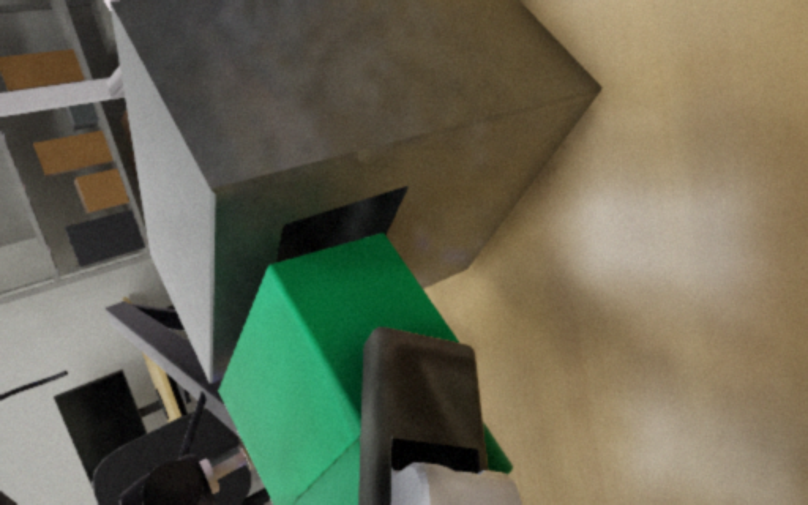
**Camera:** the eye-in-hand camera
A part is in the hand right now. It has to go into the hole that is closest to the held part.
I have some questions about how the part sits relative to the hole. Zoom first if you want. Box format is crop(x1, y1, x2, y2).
crop(110, 90, 500, 480)
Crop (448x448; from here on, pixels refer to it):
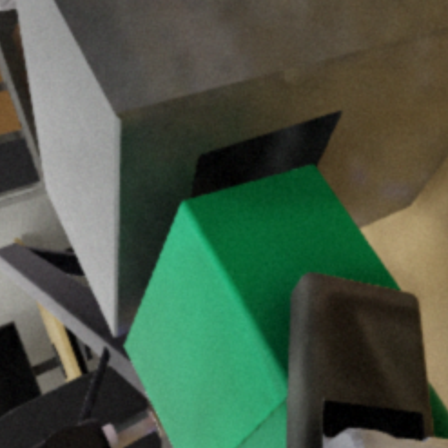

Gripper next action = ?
Turn the part 9 degrees counterclockwise, as seen from its tail end. Shift the part 13 mm right and 2 mm away from the camera. Then push it straight in.

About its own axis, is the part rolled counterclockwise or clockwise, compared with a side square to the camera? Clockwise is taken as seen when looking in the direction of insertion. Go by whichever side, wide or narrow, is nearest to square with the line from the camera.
clockwise

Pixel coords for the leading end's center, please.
[211, 262]

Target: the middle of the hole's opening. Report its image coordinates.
[247, 213]

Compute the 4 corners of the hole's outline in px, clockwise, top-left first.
[198, 155], [343, 109], [277, 250], [171, 296]

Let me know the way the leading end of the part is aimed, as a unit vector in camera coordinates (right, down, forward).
[-0.54, -0.77, 0.34]

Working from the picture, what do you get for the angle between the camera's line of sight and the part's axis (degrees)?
70

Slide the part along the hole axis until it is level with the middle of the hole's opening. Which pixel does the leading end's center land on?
[197, 238]

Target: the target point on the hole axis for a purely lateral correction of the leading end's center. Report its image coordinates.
[261, 237]

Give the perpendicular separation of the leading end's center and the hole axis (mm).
13
